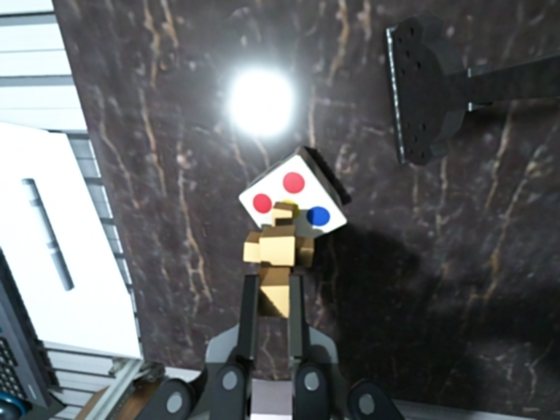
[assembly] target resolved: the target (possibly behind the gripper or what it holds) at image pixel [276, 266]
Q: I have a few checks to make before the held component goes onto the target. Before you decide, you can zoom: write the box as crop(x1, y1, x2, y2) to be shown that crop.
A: crop(230, 220, 350, 340)
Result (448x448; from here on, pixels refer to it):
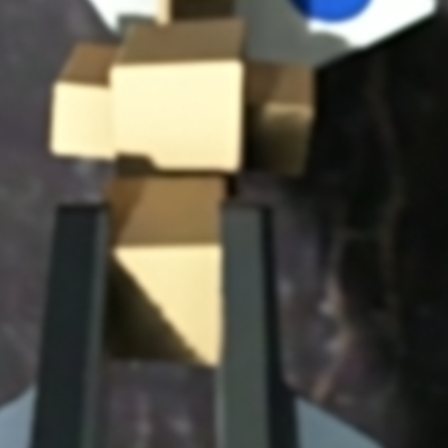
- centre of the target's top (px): [176, 173]
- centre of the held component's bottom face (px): [165, 233]
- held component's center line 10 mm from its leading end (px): [162, 284]
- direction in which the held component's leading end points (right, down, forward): [0.01, -0.41, 0.91]
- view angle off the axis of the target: 35 deg
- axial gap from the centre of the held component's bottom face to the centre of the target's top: 2.4 mm
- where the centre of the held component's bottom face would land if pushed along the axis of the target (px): [167, 222]
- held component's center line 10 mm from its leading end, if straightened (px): [153, 280]
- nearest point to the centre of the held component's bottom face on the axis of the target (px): [173, 183]
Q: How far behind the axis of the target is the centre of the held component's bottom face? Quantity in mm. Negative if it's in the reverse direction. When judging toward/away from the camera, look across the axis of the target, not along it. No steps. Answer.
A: 8.8
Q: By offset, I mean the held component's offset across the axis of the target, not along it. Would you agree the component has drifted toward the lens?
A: No
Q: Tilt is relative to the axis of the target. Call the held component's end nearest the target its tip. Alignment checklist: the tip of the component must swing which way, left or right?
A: right
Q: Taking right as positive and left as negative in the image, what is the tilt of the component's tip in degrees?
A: -7°
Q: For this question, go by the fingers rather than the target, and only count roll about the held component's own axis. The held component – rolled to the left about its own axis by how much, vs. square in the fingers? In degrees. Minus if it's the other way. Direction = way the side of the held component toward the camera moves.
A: 3
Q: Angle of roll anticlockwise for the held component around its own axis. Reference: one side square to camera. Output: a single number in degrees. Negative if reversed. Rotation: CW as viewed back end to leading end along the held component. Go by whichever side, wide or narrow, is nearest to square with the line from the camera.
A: 5
